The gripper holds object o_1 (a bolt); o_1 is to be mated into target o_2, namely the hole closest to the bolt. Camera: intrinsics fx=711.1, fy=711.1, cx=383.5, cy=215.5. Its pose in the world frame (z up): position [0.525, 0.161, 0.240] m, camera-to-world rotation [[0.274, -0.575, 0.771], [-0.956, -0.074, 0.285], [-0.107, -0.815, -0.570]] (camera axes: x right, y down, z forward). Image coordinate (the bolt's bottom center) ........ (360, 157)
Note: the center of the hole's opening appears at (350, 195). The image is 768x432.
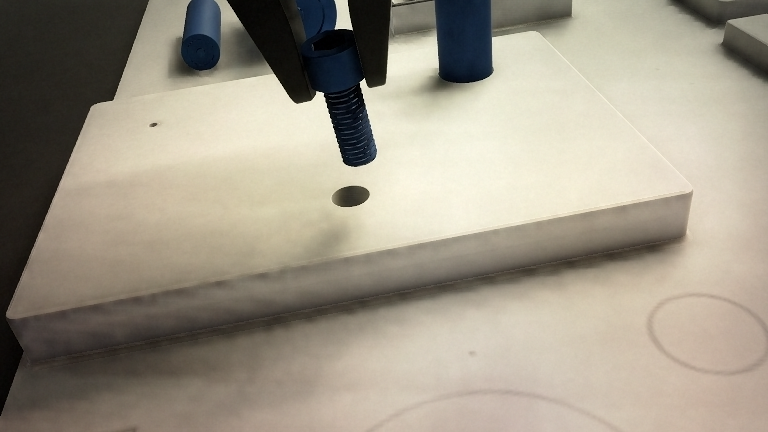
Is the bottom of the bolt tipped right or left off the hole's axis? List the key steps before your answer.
Bottom at (360, 157)
20 mm back along its center line: (339, 79)
If it were straight, that would be at (348, 75)
The difference has a component of 9.9 px left
At about 4.77 px/mm, that's 9.9 / 4.77 = 2.1 mm
Its top leans asin(2.1 / 20) = 6° that way, so its bottom points right
Answer: right
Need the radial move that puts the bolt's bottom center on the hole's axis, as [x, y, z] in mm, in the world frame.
[0.7, 4.3, 0.0]
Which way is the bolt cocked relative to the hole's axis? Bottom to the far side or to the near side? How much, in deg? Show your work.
If it were straight, the bolt would be seen about 60° from end-on
It's seen about 57° from end-on
Its top leans 60 - 57 = 3° to the near side, so its bottom points to the far side
Answer: far side, 3 deg
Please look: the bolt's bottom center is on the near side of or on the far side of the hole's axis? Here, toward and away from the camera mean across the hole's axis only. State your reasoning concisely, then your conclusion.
Bottom at (360, 157), hole at (350, 195)
Gap along the axis ≈ 11.3 mm
Pushed straight in, it lands at (366, 198)
Its miss has a component of 5.3 px to the near side
Scale that way ≈ 2.3 px/mm
Offset = 5.3 / 2.3 = 2.3 mm
Answer: near side
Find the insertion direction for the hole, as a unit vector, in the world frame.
[0.00, 0.00, -1.00]
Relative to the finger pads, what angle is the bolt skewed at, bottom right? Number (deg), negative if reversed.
-1
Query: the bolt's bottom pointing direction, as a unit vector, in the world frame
[0.09, -0.07, -0.99]
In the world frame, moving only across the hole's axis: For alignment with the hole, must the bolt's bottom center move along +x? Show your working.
Move right ≈ -3.7 mm, along [0.38, -0.92, 0.00]
Move to the far side ≈ 2.3 mm, along [0.92, 0.38, 0.00]
x: -3.7 × 0.38 + 2.3 × 0.92 = 0.7 mm
Answer: yes
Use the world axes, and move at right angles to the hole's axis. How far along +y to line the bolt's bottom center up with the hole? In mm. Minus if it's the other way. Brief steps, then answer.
Move right ≈ -3.7 mm, along [0.38, -0.92, 0.00]
Move to the far side ≈ 2.3 mm, along [0.92, 0.38, 0.00]
y: -3.7 × -0.92 + 2.3 × 0.38 = 4.3 mm
Answer: 4.3
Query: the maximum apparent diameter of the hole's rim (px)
38 px
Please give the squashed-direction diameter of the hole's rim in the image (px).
20 px
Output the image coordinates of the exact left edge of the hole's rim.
(331, 198)
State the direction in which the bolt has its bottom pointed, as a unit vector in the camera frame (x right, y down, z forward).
[0.20, 0.76, 0.61]
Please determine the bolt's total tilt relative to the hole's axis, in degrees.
7 deg
